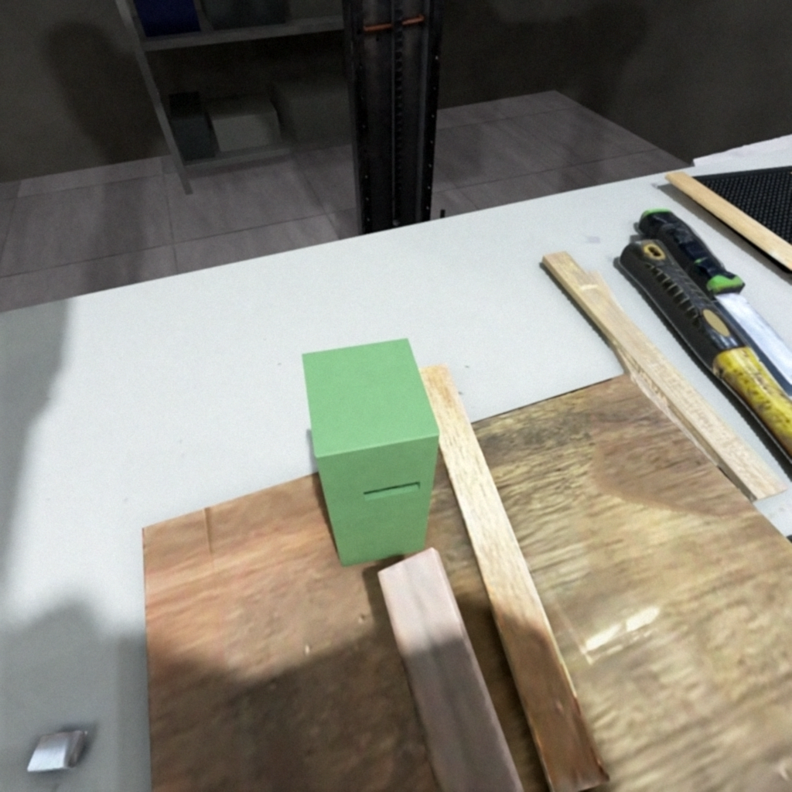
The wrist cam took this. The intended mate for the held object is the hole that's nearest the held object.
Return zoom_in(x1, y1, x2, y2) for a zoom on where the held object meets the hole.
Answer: zoom_in(200, 302, 690, 792)
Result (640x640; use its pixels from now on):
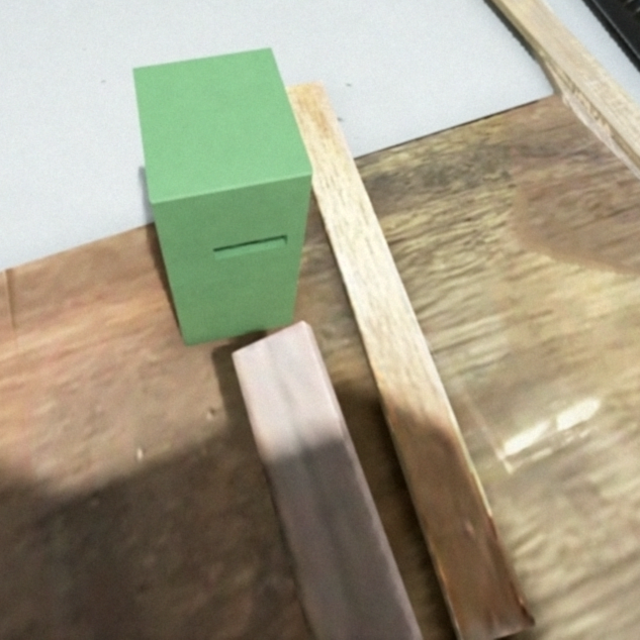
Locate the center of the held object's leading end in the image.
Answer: (270, 338)
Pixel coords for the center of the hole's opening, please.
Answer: (250, 247)
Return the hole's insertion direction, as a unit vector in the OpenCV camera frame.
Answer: [-0.22, -0.76, 0.62]
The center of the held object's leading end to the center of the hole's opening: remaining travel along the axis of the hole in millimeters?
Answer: 26.1 mm
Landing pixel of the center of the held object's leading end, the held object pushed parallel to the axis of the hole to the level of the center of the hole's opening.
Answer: (247, 242)
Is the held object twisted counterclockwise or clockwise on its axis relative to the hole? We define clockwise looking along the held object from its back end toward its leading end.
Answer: Counterclockwise
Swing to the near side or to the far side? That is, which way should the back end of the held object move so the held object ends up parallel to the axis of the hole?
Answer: Near side
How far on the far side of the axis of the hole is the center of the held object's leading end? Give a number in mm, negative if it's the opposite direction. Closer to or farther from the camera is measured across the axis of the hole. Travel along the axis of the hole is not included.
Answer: -3.0
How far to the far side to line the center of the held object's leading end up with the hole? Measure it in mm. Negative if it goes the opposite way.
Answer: 3.0
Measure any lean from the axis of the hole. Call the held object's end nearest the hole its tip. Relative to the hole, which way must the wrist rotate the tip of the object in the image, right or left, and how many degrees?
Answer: Right, 4 degrees
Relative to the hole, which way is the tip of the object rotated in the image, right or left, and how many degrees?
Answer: Left, 4 degrees
